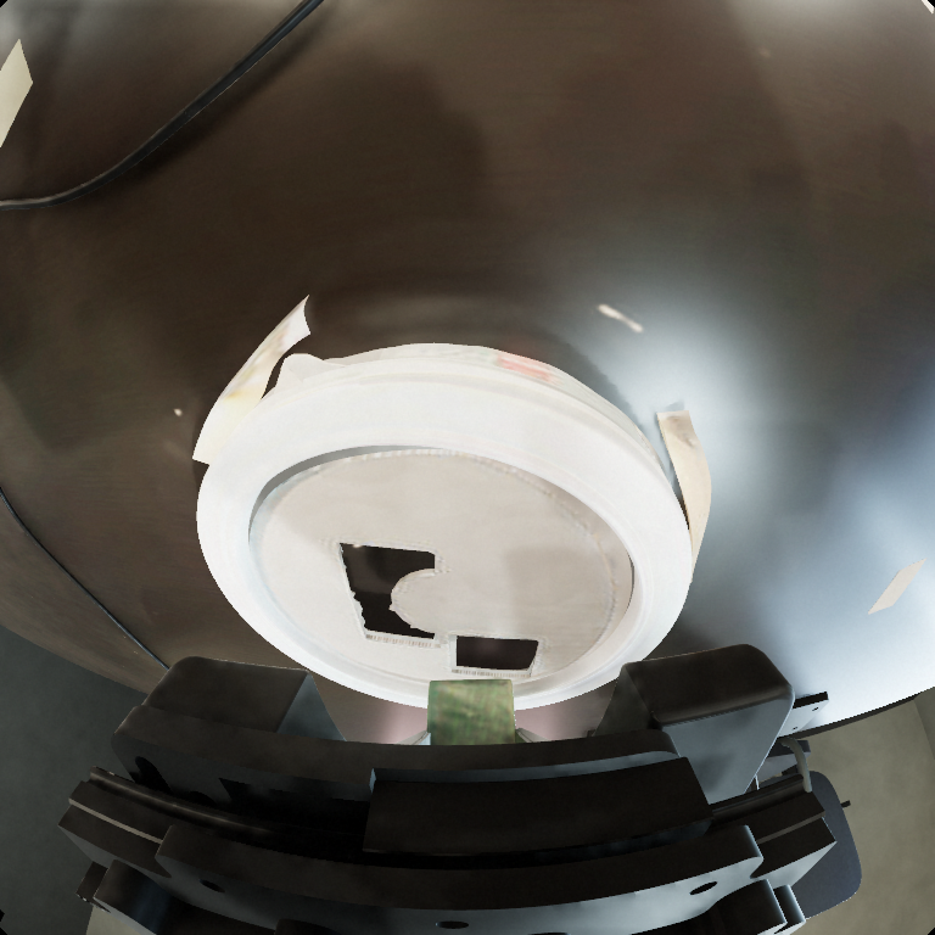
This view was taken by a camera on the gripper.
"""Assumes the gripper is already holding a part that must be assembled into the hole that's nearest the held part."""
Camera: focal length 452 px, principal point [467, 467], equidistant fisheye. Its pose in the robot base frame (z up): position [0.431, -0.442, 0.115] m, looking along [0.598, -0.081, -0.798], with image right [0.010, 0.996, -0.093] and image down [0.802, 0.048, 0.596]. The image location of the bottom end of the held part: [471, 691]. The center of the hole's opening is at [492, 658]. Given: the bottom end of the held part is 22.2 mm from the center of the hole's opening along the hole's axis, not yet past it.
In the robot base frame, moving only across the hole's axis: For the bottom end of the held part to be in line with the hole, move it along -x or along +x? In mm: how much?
+x, 11.8 mm

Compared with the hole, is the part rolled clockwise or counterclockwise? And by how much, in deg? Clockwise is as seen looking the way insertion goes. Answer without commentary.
counterclockwise, 1 degree

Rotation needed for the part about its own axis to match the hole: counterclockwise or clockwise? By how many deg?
clockwise, 1 degree
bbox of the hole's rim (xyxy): [448, 634, 540, 678]

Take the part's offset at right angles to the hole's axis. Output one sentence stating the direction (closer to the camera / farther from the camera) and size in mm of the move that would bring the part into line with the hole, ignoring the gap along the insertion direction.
Move it 11.7 mm farther from the camera.

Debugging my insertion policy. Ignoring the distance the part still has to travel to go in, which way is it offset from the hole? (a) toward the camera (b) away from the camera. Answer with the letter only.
a

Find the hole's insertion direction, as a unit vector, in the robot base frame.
[0.00, 0.00, -1.00]

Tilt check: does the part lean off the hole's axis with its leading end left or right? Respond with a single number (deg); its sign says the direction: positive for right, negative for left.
-6

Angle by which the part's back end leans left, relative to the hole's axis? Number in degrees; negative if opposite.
-6
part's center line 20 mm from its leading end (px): [472, 741]
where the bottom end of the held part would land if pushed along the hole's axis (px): [476, 643]

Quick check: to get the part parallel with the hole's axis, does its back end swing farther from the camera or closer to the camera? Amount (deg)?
closer, 5 degrees

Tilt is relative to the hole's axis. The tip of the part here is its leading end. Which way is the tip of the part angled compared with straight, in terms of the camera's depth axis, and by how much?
Toward the camera, 5°
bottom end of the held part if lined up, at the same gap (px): [489, 704]

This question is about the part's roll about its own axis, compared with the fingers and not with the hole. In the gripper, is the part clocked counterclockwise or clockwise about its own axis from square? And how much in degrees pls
counterclockwise, 1 degree

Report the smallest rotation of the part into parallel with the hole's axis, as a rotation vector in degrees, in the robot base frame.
[6, -5, 0]
